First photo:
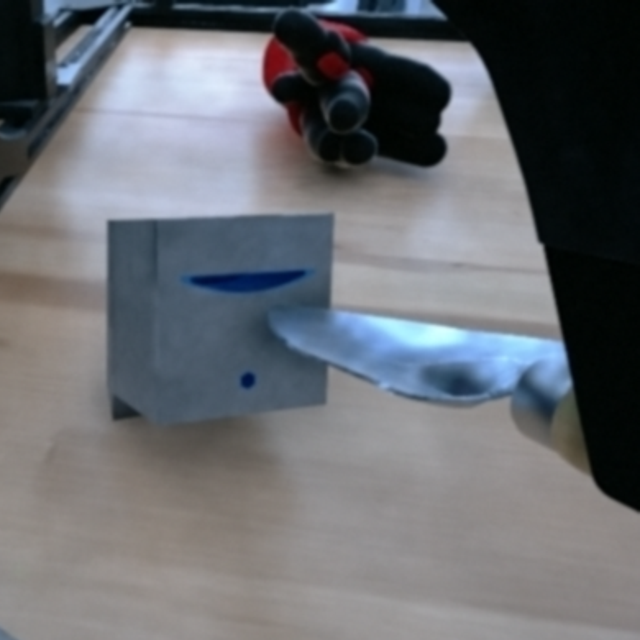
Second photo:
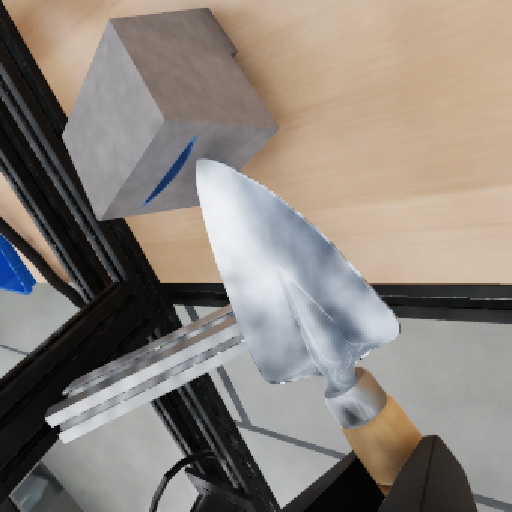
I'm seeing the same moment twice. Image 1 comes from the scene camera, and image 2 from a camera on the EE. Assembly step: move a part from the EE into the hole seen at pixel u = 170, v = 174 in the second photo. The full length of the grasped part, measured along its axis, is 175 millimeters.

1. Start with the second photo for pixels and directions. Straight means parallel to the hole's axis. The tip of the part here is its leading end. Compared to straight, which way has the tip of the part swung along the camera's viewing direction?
Toward the camera

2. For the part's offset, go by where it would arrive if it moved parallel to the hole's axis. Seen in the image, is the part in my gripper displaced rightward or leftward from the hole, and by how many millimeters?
Rightward, 10 mm

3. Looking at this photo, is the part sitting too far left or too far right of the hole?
It's sitting too far right.

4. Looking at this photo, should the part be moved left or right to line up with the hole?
It should be moved left.

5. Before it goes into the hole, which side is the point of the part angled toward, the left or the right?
It's angled toward the left.

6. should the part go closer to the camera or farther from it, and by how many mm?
farther from the camera, 1 mm

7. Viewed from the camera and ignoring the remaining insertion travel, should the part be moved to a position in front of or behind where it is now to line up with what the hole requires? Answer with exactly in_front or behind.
behind

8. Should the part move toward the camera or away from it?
away
